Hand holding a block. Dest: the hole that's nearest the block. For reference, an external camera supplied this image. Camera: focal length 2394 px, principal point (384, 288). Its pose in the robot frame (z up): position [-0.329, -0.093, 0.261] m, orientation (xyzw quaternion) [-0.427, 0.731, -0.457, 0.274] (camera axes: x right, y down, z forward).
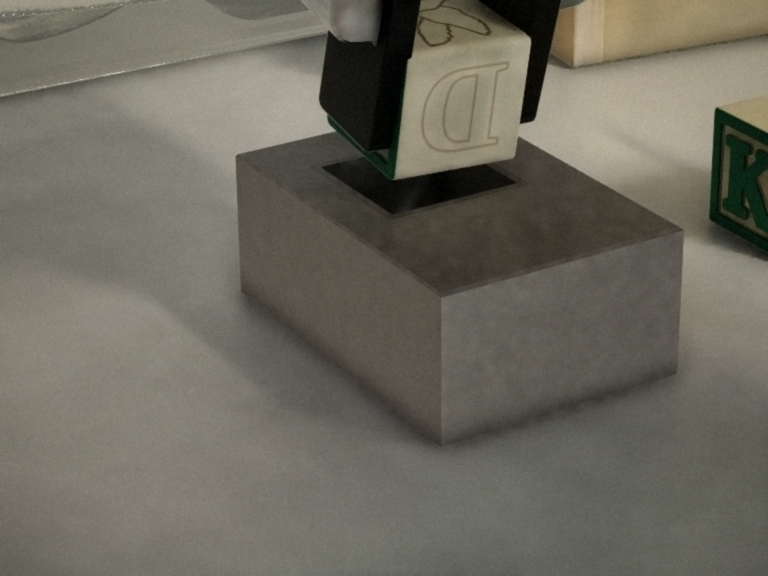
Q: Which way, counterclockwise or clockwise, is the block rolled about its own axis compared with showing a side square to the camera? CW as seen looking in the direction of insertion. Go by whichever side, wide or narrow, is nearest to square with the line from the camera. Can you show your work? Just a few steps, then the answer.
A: Across its leading end, its midline runs from (358, 152) to (479, 132)
Square to the camera, that would run from (349, 134) to (490, 150)
So it's rolled about 34° counterclockwise
Answer: counterclockwise

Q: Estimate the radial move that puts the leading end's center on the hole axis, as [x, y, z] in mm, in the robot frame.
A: [-0.3, 0.6, 0.0]

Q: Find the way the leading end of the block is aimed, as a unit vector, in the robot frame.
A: [0.12, 0.06, -0.99]

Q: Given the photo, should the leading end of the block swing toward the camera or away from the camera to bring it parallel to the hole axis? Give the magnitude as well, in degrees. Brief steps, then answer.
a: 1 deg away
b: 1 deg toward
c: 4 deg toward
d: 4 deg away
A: If it were straight, the block would be seen about 68° from end-on
It's seen about 64° from end-on
Its top leans 68 - 64 = 4° toward the camera, so its leading end points away from the camera
Answer: c

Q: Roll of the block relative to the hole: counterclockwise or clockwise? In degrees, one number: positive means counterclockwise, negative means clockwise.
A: -1

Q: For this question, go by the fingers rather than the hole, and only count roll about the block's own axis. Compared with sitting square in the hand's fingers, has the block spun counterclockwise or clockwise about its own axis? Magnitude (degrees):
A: clockwise, 2 deg

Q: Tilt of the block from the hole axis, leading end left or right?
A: left

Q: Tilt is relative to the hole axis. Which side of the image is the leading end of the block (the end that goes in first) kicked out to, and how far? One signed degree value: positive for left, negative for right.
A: 6°

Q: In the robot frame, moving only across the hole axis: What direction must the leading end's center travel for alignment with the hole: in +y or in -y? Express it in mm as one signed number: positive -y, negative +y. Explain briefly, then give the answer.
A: Move right ≈ -0.4 mm, along [-0.50, -0.87, 0.00]
Move away from the camera ≈ -0.6 mm, along [0.87, -0.50, 0.00]
y: -0.4 × -0.87 + -0.6 × -0.5 = 0.6 mm
Answer: -0.6

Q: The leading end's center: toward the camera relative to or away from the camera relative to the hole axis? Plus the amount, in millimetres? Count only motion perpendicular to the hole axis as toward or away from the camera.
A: away, 0.6 mm

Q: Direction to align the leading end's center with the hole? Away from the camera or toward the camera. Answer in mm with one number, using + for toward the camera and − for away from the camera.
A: 0.6
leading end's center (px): (419, 142)
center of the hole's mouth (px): (418, 175)
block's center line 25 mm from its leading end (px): (432, 36)
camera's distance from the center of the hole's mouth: 52.2 cm

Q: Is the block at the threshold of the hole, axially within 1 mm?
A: no
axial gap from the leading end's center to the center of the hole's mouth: 7.4 mm
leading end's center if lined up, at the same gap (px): (417, 143)
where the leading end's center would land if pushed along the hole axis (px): (419, 173)
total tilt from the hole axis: 8 deg
